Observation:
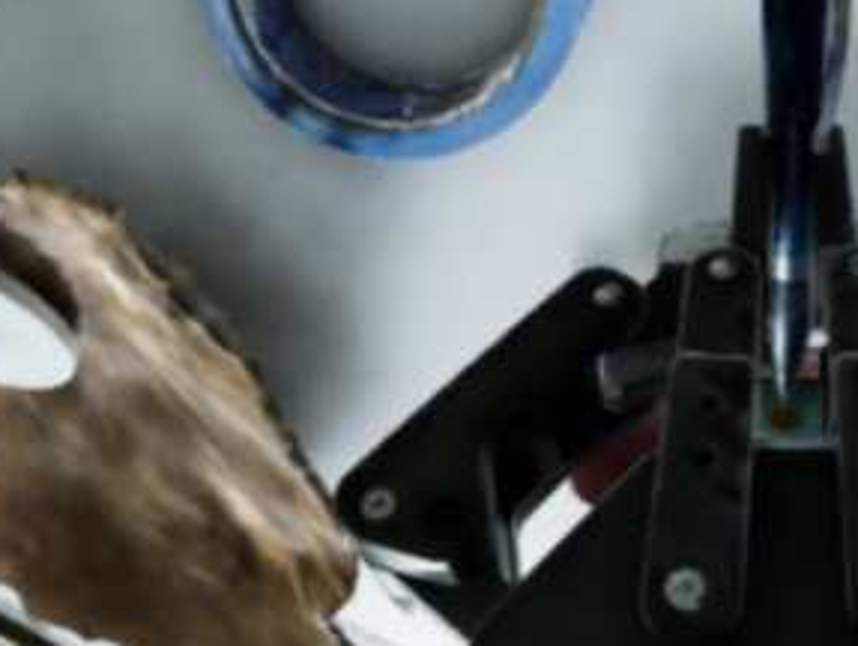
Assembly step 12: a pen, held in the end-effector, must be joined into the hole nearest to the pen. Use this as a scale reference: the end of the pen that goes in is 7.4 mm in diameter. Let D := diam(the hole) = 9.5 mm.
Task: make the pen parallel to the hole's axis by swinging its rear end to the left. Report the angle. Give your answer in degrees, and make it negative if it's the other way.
0

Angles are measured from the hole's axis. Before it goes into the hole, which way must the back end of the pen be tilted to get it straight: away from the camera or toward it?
The back end must be tilted 8° away from the camera.

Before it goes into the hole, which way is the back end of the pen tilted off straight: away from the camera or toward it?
The back end is tilted 8° toward the camera.

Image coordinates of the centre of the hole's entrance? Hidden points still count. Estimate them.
(785, 418)

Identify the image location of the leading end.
(784, 404)

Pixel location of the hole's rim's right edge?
(804, 419)

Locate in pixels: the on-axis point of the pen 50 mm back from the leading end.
(789, 245)

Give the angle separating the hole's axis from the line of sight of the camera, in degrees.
47 degrees

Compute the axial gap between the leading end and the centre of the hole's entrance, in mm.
5 mm

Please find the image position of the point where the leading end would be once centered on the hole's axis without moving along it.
(786, 404)

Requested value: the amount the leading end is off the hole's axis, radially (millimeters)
0 mm
